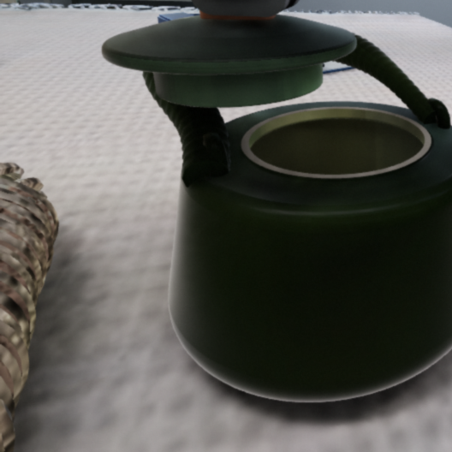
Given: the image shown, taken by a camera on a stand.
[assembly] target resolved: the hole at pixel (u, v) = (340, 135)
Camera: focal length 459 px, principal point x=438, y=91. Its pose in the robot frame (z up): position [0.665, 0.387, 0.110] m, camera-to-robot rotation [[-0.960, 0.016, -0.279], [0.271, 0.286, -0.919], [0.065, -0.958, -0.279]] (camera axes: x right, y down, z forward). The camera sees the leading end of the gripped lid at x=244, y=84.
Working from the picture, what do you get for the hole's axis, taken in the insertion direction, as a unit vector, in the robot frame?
[0.00, 0.00, -1.00]
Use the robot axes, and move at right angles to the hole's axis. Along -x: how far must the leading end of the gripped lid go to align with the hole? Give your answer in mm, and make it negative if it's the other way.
26.2
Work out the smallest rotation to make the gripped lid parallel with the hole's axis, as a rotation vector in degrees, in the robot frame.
[0, -2, 0]
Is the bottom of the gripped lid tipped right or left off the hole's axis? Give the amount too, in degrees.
2° right
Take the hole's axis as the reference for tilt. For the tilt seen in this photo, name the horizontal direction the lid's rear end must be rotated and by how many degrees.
Right, 2°
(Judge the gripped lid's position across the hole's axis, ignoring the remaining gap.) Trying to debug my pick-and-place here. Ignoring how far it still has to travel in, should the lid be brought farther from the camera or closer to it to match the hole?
Farther
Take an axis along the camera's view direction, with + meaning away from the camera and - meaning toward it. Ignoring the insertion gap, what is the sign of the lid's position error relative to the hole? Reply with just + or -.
-
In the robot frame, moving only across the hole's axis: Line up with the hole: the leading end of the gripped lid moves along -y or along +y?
-y
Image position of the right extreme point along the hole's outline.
x=422, y=131
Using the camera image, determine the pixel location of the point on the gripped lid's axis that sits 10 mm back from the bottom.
x=241, y=48
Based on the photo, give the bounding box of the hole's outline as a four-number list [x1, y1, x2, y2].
[249, 108, 425, 173]
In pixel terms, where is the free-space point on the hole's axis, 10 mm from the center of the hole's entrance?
x=340, y=104
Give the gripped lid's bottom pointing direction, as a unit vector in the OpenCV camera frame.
[-0.04, 0.96, 0.28]
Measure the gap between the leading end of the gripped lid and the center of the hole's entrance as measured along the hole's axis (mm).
17.7
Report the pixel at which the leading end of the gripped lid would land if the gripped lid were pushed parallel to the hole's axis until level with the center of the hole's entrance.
x=248, y=143
